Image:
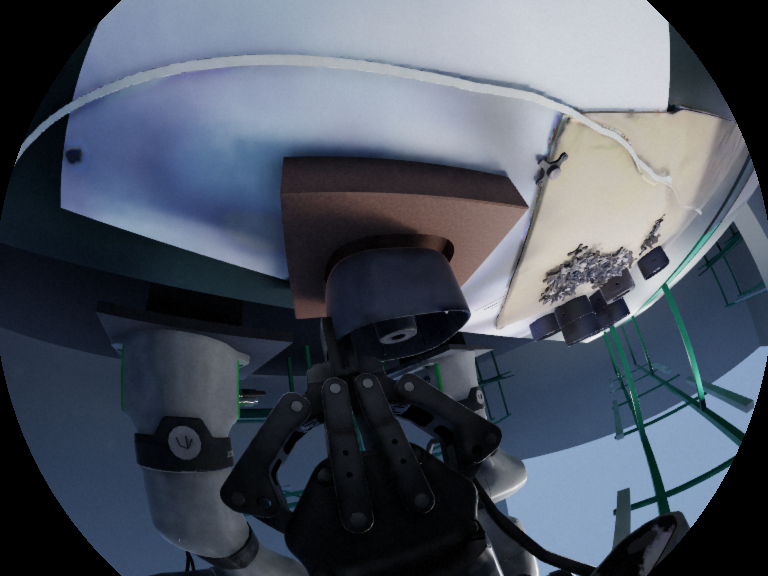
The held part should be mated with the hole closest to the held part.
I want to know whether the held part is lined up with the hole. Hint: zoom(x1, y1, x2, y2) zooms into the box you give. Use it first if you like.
zoom(260, 150, 500, 390)
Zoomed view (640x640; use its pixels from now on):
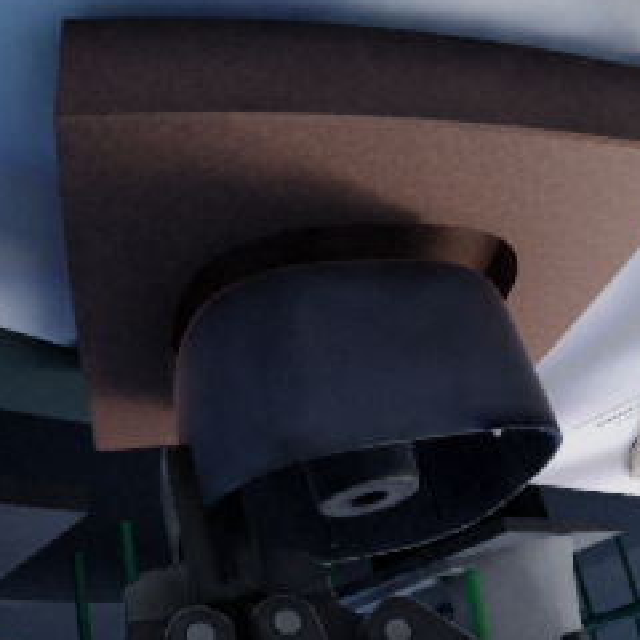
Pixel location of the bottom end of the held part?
[329, 350]
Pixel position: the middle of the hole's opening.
[341, 333]
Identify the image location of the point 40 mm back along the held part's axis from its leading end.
[369, 498]
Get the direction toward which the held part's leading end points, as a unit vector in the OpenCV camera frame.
[-0.22, -0.85, 0.47]
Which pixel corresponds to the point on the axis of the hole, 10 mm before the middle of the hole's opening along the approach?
[349, 367]
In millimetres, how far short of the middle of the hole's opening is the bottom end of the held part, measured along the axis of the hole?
4.1 mm
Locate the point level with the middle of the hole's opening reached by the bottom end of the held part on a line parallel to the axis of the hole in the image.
[326, 336]
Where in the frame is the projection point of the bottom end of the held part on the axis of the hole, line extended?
[344, 347]
